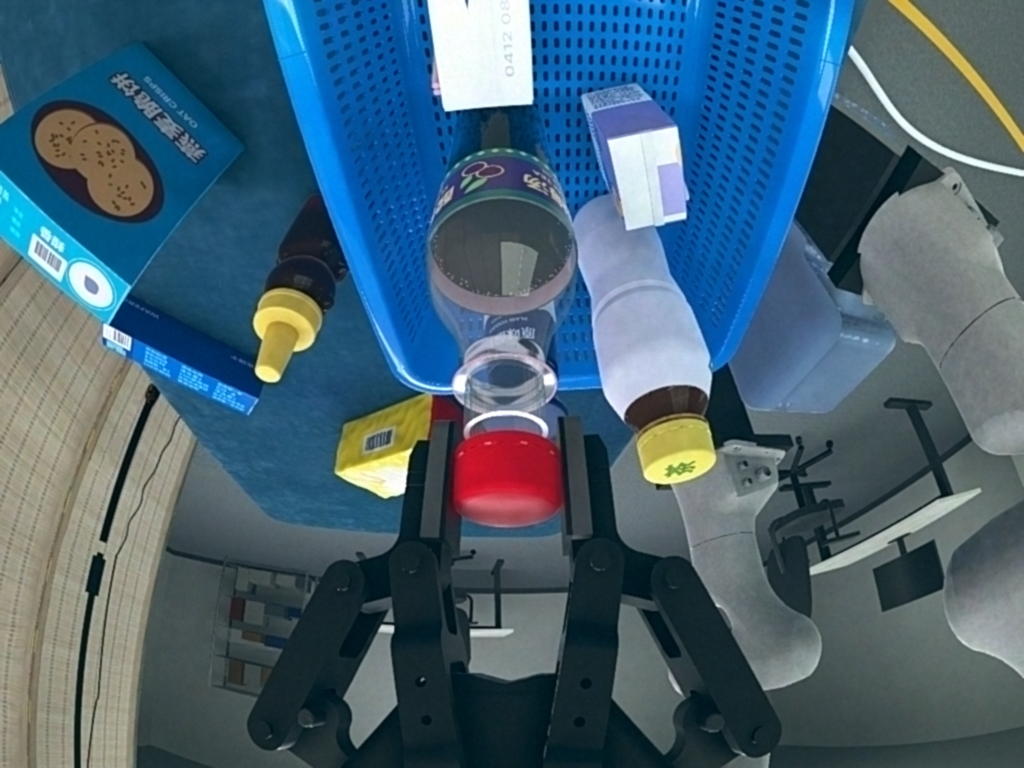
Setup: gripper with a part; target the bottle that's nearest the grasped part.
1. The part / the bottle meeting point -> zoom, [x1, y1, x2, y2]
[420, 380, 580, 540]
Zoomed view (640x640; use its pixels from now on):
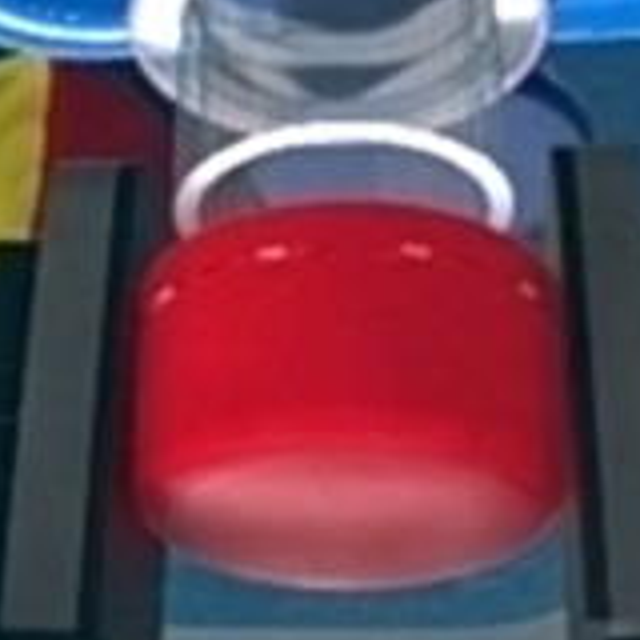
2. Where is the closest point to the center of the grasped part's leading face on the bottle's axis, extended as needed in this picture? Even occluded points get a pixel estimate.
[345, 290]
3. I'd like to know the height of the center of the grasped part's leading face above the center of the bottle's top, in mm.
6
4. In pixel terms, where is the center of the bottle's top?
[343, 215]
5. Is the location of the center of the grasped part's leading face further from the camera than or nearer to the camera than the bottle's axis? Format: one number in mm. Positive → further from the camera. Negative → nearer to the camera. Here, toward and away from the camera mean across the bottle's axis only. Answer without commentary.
3
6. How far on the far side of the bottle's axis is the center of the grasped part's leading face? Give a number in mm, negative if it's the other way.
3
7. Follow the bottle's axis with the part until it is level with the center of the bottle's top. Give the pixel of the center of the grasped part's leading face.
[348, 235]
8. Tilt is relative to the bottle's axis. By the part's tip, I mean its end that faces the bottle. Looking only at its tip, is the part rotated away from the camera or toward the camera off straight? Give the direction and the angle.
Away from the camera, 2°
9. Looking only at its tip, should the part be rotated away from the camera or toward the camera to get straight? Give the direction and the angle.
Toward the camera, 2°
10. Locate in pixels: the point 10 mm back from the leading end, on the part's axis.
[350, 433]
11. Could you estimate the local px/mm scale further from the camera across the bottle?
6.8
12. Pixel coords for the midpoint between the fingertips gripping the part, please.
[353, 284]
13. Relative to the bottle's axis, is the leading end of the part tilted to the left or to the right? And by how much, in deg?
1° right
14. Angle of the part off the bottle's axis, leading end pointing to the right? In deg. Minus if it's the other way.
1
